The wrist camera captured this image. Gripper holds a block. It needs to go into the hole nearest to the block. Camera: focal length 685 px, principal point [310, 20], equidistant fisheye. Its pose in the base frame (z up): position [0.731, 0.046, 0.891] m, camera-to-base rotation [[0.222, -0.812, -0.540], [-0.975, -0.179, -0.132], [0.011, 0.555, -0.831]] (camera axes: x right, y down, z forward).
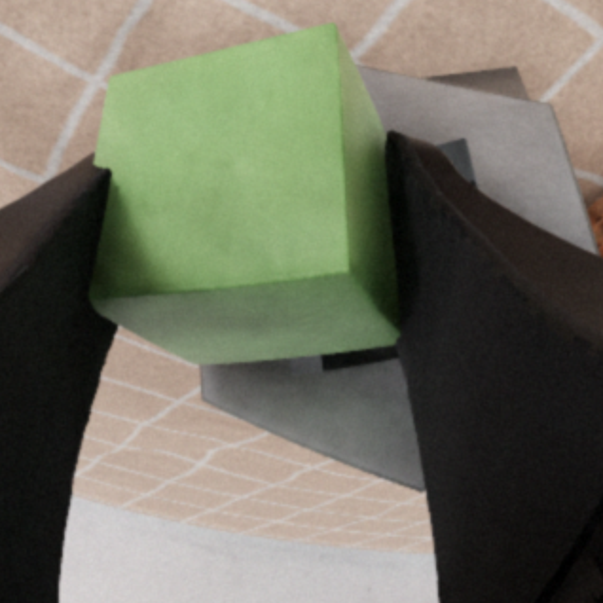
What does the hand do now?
Swing the block's back end 4° down in the image, pivoting on its leading end. Twist it 3° counterclockwise, as seen from its back end. Shift the block 12.2 mm right and 1.6 mm up in the image. Then guide it straight in.
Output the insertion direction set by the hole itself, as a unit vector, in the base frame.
[-0.81, -0.49, -0.32]
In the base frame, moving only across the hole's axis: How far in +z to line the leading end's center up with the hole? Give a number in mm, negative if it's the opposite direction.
-0.2
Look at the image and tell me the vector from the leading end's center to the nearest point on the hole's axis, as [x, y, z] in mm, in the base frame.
[6.4, -10.5, -0.2]
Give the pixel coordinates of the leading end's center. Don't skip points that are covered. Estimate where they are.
[297, 257]
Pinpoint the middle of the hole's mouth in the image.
[383, 256]
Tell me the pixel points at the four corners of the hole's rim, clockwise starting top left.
[271, 184], [465, 137], [513, 333], [291, 376]
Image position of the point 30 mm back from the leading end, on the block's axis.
[218, 173]
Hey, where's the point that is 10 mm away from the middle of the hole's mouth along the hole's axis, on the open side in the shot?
[370, 239]
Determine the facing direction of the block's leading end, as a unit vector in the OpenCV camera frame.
[0.31, 0.62, 0.72]
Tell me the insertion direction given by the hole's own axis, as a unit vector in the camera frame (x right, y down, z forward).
[0.29, 0.57, 0.77]
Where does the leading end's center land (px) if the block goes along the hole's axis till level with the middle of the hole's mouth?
[313, 271]
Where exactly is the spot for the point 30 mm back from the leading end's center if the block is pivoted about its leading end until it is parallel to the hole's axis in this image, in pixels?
[222, 190]
